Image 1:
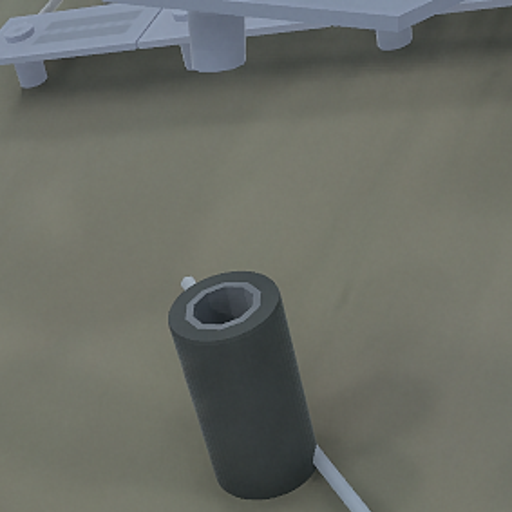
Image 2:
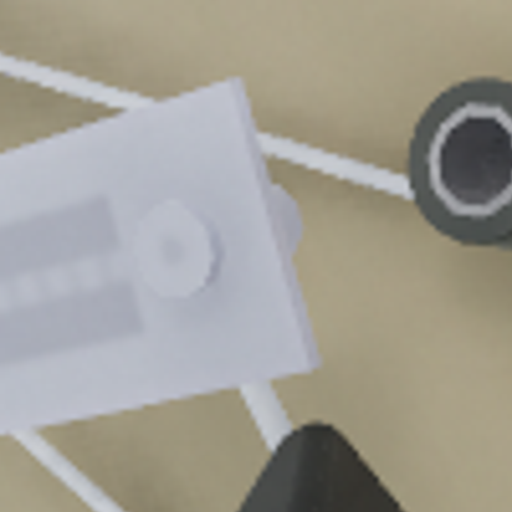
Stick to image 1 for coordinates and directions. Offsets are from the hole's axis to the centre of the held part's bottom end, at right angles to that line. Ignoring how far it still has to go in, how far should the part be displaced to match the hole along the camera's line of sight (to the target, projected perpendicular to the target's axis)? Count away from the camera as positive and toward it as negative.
-4.0 mm
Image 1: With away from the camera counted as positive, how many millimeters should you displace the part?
-4.0 mm
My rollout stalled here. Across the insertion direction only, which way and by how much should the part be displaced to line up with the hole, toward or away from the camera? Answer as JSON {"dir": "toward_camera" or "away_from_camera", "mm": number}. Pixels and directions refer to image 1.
{"dir": "toward_camera", "mm": 4.0}
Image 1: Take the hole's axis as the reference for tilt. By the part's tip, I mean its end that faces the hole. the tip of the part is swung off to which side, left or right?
left
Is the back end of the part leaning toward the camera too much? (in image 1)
No
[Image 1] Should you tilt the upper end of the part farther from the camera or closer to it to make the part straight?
closer
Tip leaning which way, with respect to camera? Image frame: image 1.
Toward the camera.
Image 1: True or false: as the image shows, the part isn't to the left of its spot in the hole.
True
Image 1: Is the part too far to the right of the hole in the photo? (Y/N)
Y
